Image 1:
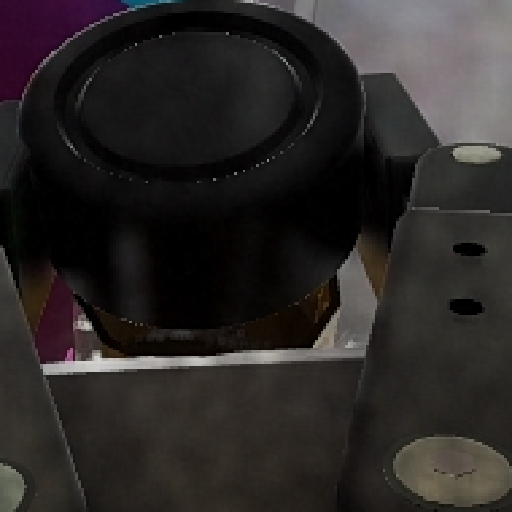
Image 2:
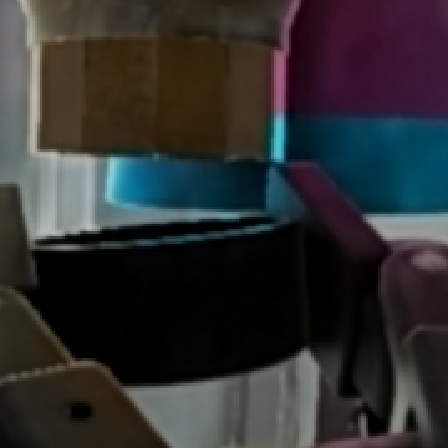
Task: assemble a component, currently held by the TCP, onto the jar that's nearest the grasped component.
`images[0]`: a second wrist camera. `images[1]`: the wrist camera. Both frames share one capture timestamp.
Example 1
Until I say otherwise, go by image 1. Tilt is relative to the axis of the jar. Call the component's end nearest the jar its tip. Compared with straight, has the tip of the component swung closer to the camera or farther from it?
farther
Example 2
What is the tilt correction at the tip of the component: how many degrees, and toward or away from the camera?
2° toward the camera
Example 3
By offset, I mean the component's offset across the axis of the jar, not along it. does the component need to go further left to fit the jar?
no
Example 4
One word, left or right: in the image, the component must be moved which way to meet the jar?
right
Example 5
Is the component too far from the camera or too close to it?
Too far from the camera, by 1.9 mm.
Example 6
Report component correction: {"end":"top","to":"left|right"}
{"end":"top","to":"right"}
